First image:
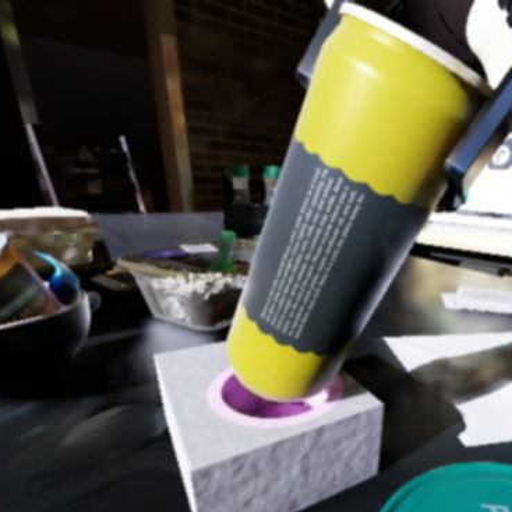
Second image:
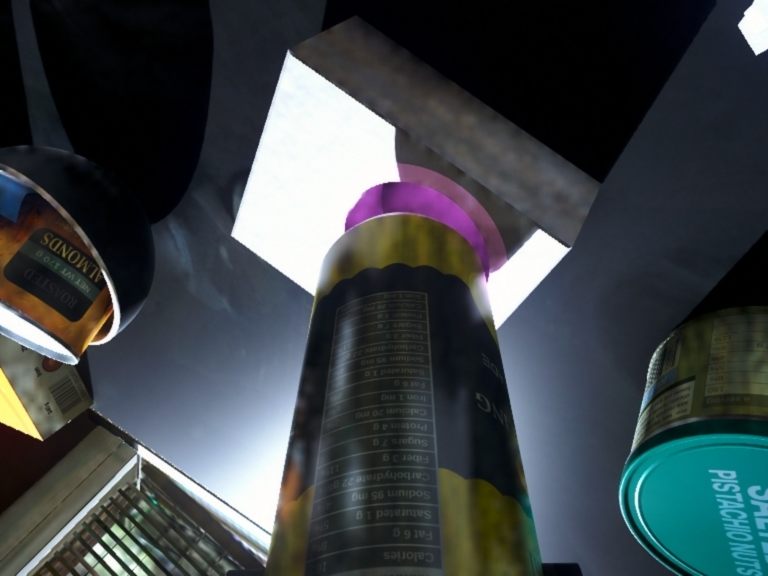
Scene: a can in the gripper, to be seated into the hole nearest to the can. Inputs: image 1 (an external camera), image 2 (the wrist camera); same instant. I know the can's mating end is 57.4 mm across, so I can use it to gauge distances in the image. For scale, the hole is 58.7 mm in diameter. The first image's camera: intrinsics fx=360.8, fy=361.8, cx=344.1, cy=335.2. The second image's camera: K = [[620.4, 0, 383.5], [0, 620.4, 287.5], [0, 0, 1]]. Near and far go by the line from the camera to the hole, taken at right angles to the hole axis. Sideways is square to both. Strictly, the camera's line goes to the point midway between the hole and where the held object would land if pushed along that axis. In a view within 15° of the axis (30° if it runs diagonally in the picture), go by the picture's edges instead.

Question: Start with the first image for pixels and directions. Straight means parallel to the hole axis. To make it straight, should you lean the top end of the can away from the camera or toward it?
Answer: away
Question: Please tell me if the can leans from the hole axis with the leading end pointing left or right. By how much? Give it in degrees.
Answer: Left, 19.7°
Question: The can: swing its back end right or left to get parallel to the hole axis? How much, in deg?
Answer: Left, 19.7°
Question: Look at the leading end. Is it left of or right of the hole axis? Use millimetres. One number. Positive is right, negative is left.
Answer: 0.4
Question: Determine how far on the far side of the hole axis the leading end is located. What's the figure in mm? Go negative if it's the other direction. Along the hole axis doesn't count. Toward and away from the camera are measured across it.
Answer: -0.6
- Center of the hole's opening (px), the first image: [277, 385]
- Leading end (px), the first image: [277, 366]
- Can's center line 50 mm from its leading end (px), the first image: [312, 291]
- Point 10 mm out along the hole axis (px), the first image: [276, 369]
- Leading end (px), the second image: [401, 272]
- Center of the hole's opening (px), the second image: [413, 254]
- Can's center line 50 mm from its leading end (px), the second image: [402, 369]
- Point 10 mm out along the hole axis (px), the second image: [401, 268]
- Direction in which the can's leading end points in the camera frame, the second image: [0.02, -0.59, 0.81]
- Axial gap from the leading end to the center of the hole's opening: 12.1 mm
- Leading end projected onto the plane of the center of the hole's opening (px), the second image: [415, 255]
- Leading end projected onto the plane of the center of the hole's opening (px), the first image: [278, 386]
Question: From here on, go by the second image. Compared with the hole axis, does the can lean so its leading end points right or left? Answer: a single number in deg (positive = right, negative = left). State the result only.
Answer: -21.2
